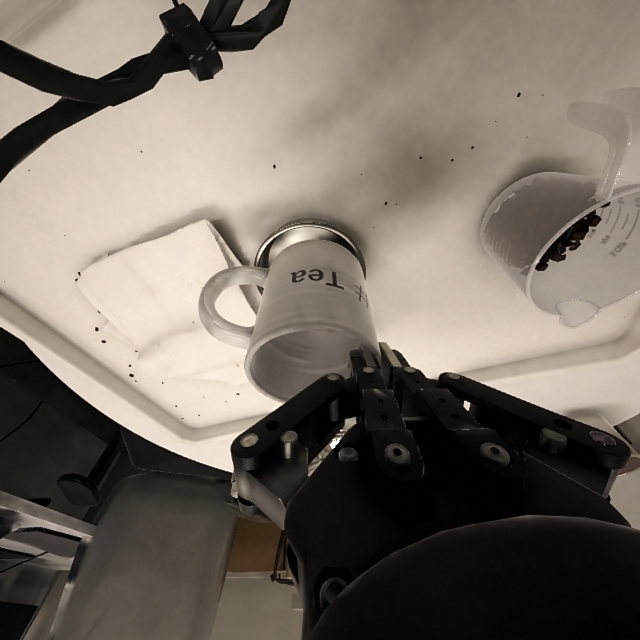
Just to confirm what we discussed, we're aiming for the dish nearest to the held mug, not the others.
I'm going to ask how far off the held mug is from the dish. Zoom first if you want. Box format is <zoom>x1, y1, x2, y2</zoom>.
<zoom>190, 200, 420, 430</zoom>
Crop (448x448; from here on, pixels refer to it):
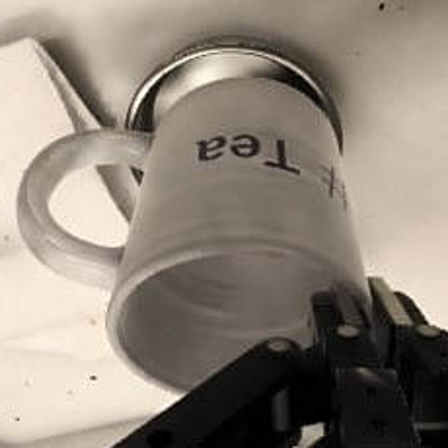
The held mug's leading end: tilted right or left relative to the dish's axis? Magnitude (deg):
0°
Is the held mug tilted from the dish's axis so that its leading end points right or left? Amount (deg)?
0°
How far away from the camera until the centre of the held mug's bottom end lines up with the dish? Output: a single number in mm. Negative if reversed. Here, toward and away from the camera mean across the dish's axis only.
-0.5
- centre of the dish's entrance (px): [233, 153]
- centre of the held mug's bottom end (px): [245, 161]
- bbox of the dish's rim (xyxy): [133, 53, 332, 230]
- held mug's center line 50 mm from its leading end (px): [243, 239]
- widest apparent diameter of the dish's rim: 200 px
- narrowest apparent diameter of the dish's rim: 176 px
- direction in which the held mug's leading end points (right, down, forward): [0.00, -0.69, 0.73]
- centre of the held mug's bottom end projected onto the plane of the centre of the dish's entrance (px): [245, 154]
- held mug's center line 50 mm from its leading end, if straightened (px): [242, 232]
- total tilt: 4°
